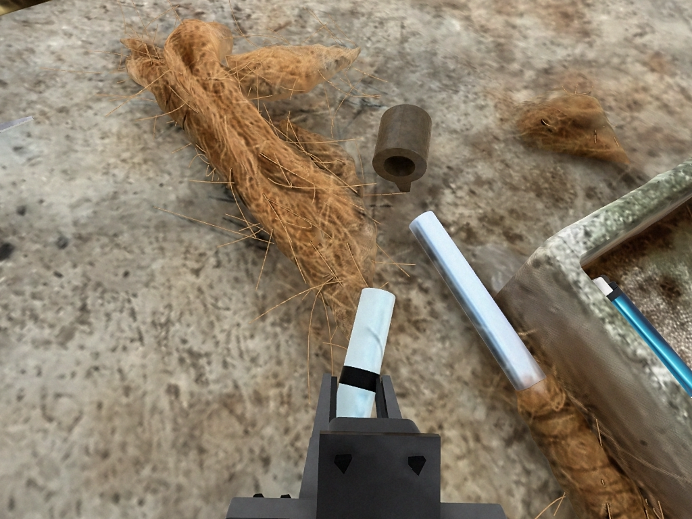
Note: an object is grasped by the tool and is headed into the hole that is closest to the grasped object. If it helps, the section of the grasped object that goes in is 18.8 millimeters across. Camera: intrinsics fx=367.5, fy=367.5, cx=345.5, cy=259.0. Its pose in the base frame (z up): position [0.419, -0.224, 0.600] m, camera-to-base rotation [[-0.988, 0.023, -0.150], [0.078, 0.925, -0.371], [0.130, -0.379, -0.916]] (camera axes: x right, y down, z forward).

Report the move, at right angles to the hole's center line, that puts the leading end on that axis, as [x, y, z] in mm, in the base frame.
[-0.5, 0.1, -3.9]

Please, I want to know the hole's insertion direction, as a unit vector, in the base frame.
[-0.26, -0.96, 0.00]

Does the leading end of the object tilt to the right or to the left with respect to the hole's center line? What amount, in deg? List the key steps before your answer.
Leading end at [378, 293]
50 mm back along its center line: [357, 386]
If it were straight, that would be at [363, 387]
The difference has a component of 5.9 px to the left
At about 1.99 px/mm, that's 5.9 / 1.99 = 3.0 mm
Its back end leans asin(3.0 / 50) = 3° that way, so its leading end points to the right
Answer: Right, 3°

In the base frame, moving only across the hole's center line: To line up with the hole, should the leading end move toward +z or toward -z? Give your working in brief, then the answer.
Move to the right ≈ -0.1 mm, along [-0.95, 0.26, 0.16]
Move away from the viewer ≈ 3.9 mm, along [-0.16, 0.04, -0.99]
z: -0.1 × 0.16 + 3.9 × -0.99 = -3.9 mm
Answer: -z

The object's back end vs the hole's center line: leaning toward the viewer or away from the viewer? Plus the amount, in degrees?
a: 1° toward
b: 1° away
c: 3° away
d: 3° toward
c

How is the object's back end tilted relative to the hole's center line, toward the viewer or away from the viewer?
Away

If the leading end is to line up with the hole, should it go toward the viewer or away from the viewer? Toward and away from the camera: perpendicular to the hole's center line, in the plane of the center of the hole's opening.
Away

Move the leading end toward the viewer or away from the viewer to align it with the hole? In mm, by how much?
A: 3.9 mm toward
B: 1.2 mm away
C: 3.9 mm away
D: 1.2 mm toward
C

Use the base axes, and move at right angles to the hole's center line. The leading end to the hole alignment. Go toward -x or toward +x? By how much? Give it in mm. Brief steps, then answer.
Move to the right ≈ -0.1 mm, along [-0.95, 0.26, 0.16]
Move away from the viewer ≈ 3.9 mm, along [-0.16, 0.04, -0.99]
x: -0.1 × -0.95 + 3.9 × -0.16 = -0.5 mm
Answer: -x, 0.5 mm

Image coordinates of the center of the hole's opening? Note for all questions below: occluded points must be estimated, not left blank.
[399, 166]

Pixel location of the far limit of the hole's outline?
[397, 176]

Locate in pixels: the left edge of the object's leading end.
[362, 289]

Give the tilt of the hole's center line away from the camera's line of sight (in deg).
51°

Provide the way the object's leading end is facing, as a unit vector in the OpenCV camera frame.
[0.24, -0.91, 0.34]

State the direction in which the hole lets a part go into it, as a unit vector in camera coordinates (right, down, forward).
[0.19, -0.90, 0.40]

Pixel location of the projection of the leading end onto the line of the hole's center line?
[378, 295]

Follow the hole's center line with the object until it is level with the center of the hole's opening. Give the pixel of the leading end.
[399, 162]
